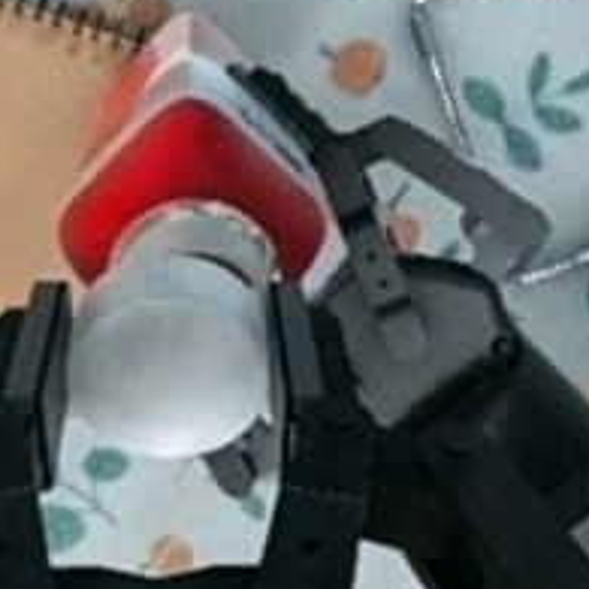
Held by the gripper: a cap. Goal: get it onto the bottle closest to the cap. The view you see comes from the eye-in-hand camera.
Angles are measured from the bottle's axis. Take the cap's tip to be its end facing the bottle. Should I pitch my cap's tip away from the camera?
Yes.
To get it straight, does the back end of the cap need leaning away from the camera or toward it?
Toward the camera
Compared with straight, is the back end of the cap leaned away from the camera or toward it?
Away from the camera
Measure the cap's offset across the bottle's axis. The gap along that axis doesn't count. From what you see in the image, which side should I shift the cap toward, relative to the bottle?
The right
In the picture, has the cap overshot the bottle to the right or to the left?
It has overshot to the left.
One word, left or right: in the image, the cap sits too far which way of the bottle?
left
